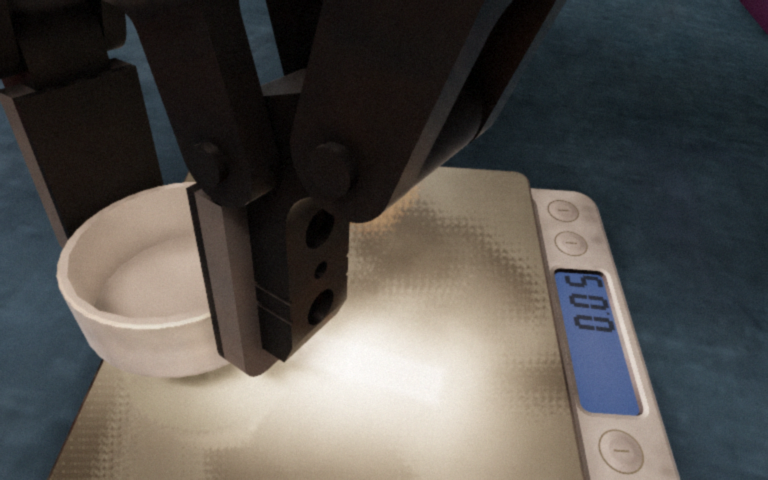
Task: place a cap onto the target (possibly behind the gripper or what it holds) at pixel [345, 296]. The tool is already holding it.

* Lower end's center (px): (192, 299)
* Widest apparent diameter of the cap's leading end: 209 px
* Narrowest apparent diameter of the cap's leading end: 140 px
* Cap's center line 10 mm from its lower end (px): (181, 264)
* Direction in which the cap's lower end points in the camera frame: [-0.03, 0.75, 0.66]
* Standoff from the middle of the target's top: 9 mm
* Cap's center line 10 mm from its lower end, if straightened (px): (180, 269)
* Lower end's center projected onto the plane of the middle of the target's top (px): (202, 323)
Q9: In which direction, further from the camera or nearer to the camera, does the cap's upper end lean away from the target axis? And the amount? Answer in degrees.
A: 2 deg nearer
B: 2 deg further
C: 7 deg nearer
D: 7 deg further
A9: D
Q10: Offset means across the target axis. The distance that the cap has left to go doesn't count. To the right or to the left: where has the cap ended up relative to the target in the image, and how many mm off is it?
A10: To the left, 32 mm
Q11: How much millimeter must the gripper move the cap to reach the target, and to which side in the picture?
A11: 32 mm to the right
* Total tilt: 7 deg
